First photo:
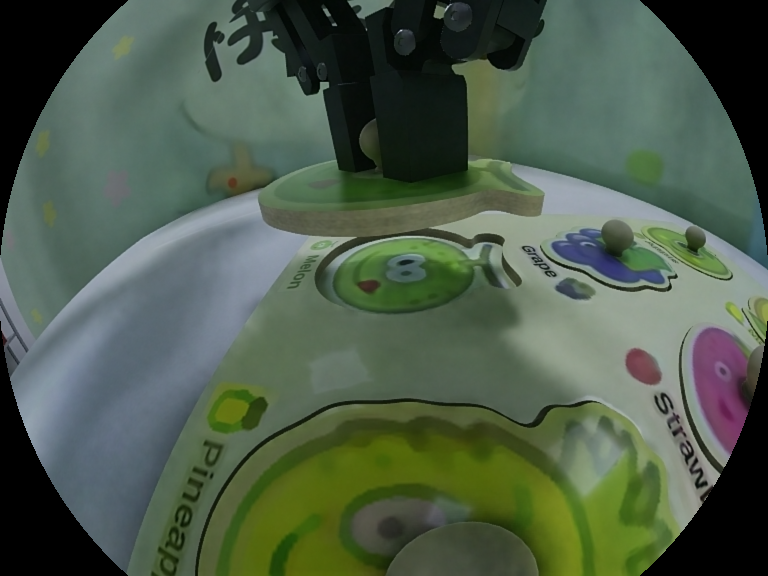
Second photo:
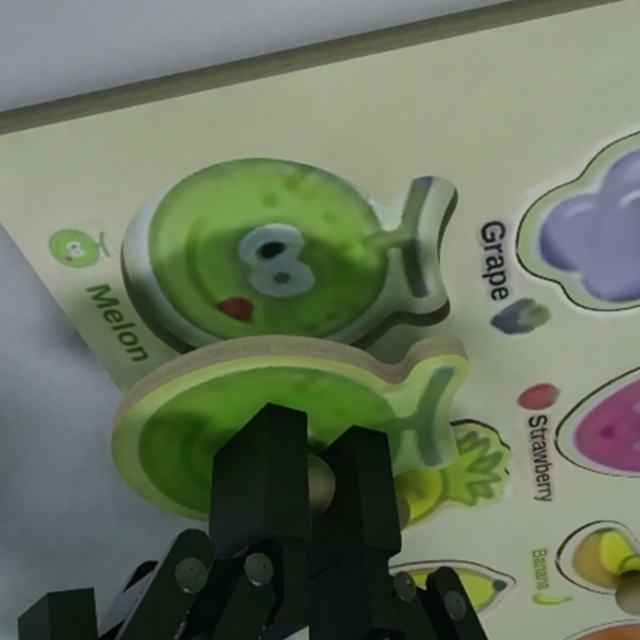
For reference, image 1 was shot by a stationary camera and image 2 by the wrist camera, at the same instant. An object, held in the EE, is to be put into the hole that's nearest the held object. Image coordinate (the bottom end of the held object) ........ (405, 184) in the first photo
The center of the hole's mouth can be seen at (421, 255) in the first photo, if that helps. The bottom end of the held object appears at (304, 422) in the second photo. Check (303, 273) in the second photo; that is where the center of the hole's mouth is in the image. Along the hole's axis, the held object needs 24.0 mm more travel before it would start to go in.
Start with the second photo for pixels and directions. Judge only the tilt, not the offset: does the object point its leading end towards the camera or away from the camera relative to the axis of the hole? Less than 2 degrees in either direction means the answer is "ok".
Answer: Towards

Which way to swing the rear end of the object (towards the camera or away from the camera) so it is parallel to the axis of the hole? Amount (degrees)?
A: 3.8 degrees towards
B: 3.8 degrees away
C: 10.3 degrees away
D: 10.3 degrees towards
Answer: A

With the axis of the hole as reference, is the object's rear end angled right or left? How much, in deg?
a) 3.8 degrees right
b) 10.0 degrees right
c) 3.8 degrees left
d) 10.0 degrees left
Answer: a

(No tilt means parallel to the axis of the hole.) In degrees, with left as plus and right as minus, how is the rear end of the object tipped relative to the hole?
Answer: -3.8°

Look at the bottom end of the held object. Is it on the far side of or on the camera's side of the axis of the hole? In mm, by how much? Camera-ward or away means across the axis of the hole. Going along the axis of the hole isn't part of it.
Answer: 12.4 mm to the far side

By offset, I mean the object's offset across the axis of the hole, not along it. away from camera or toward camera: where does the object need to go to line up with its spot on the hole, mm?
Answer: toward camera, 12.4 mm
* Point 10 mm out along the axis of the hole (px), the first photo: (419, 224)
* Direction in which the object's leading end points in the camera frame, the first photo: [0.07, 0.80, 0.59]
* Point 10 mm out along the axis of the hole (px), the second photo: (303, 313)
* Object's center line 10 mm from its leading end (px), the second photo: (309, 474)
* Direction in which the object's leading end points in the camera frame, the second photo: [-0.17, -0.73, 0.66]
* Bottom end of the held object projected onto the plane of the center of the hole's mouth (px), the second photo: (303, 319)
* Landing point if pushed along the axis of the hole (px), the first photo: (412, 275)

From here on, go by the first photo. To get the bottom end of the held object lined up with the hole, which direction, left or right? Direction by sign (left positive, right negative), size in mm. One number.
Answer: -2.8

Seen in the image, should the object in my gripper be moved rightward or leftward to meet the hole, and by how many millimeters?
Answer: Rightward, 2.8 mm
